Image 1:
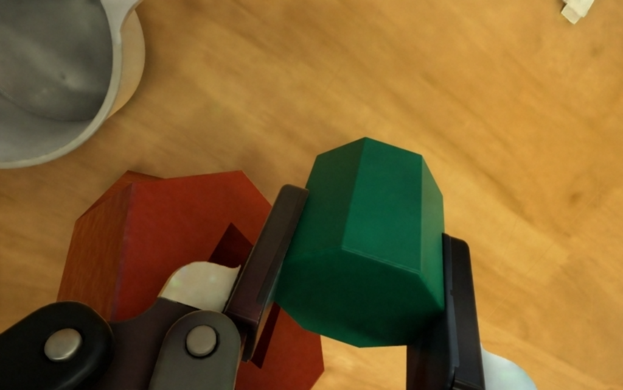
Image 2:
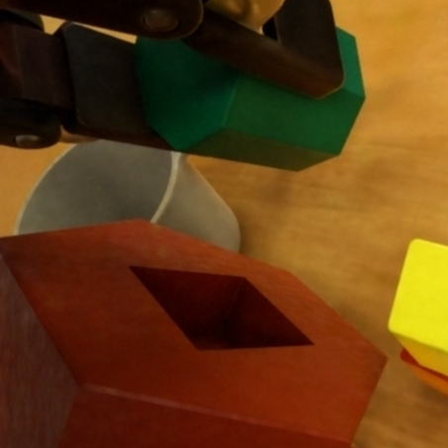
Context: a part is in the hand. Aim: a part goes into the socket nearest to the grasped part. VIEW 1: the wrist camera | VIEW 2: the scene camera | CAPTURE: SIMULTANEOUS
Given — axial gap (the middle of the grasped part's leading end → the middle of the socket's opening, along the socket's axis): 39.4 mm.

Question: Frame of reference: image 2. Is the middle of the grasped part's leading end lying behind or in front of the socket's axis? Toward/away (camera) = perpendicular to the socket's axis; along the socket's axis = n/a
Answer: behind
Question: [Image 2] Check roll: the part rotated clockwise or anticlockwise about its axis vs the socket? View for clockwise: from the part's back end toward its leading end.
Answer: anticlockwise
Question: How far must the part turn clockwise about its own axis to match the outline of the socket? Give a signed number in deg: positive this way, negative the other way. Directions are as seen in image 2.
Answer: 5
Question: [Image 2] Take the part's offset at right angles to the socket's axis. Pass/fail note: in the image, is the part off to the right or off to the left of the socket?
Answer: Off to the left
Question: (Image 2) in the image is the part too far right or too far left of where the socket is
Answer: too far left
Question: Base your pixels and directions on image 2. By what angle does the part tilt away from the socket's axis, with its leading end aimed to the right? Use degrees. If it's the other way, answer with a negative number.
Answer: 1
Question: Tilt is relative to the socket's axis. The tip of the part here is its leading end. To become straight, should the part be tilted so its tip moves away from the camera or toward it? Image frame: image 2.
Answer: It should be tilted so its tip moves toward the camera.
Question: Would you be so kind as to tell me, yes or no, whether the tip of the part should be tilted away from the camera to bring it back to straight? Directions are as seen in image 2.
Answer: No
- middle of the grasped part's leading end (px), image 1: [304, 254]
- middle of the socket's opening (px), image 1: [245, 291]
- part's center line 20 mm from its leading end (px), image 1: [367, 240]
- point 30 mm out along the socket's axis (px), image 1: [309, 269]
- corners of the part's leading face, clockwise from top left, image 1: [303, 188], [332, 227], [305, 332], [264, 292]
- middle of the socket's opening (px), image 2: [225, 307]
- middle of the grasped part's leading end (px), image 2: [227, 148]
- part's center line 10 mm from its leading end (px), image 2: [241, 111]
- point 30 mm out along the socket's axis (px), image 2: [268, 210]
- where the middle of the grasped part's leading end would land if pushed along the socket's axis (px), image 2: [175, 281]
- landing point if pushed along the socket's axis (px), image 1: [212, 288]
